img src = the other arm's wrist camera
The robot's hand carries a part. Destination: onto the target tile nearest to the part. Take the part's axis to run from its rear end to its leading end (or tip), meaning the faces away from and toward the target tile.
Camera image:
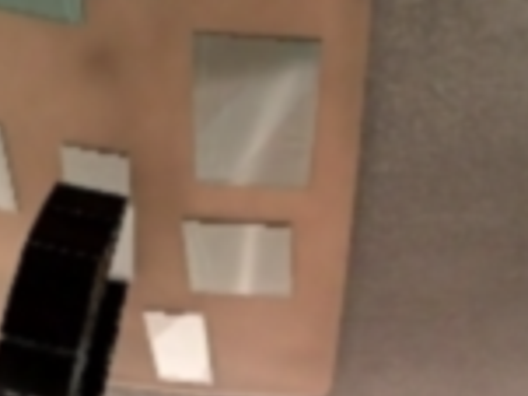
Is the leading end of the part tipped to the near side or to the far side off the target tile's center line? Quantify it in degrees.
12 degrees to the near side
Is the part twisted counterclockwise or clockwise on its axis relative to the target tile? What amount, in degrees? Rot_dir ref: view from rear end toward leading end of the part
4 degrees clockwise
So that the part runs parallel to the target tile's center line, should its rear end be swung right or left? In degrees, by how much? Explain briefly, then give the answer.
Leading end at (100, 236)
10 mm back along its center line: (95, 256)
If it were straight, that would be at (94, 253)
The difference has a component of 2.1 px right
At about 2.55 px/mm, that's 2.1 / 2.55 = 0.8 mm
Its rear end leans asin(0.8 / 10) = 5° that way, so its leading end points left
So: 5 degrees left
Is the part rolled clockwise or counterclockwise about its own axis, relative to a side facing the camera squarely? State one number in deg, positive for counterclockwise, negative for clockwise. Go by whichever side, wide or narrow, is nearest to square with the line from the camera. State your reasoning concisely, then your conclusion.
Across its leading end, its midline runs from (67, 230) to (134, 242)
Square to the camera, that would run from (67, 228) to (133, 244)
So it's rolled about 7° counterclockwise
So: 7
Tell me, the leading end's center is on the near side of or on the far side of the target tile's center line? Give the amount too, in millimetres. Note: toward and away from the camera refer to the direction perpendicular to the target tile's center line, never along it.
Unclear from this view: somewhere between 12.0 mm to the near side and 1.0 mm to the near side. I'd look again from closer, or from another side.
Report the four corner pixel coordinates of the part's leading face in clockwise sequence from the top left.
(61, 187), (134, 201), (134, 276), (72, 265)
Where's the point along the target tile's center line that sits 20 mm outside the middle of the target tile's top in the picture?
(87, 251)
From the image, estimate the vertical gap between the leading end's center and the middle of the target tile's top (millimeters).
12.4
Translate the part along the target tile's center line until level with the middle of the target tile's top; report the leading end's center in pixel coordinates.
(107, 216)
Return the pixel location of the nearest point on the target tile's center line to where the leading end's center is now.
(91, 238)
